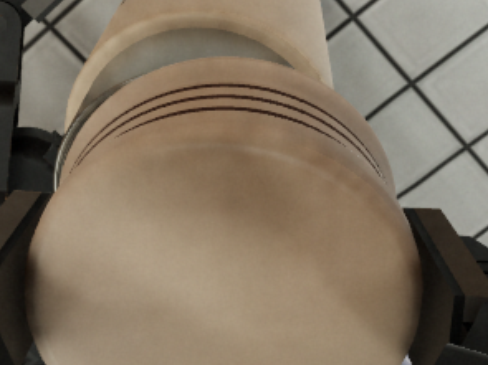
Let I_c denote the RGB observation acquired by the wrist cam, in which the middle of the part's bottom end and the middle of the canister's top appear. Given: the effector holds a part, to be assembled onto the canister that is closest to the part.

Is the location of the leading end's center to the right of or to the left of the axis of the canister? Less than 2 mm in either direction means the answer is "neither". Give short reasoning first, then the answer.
Leading end at (228, 210), canister at (191, 197)
Gap along the axis ≈ 8.3 mm
Pushed straight on, it lands at (230, 188)
Its miss has a component of 37.5 px to the right
Scale that way ≈ 4.92 px/mm
Offset = 37.5 / 4.92 = 7.6 mm
Final answer: right

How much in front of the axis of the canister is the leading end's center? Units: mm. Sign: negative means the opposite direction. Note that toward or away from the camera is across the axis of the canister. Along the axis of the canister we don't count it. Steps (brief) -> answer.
Leading end at (228, 210), canister at (191, 197)
Gap along the axis ≈ 8.3 mm
Pushed straight on, it lands at (230, 188)
Its miss has a component of 14.5 px toward the viewer
Scale that way ≈ 4.25 px/mm
Offset = 14.5 / 4.25 = 3.4 mm
Final answer: 3.4

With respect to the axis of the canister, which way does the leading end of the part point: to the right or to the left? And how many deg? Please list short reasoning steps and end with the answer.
Leading end at (228, 210)
30 mm back along its center line: (223, 311)
If it were straight, that would be at (217, 310)
The difference has a component of 6.7 px to the right
At about 6.24 px/mm, that's 6.7 / 6.24 = 1.1 mm
Its tail end leans asin(1.1 / 30) = 2° that way, so its leading end points to the left
Final answer: left, 2°
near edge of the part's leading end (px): (252, 57)
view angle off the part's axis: 32°
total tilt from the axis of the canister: 2°
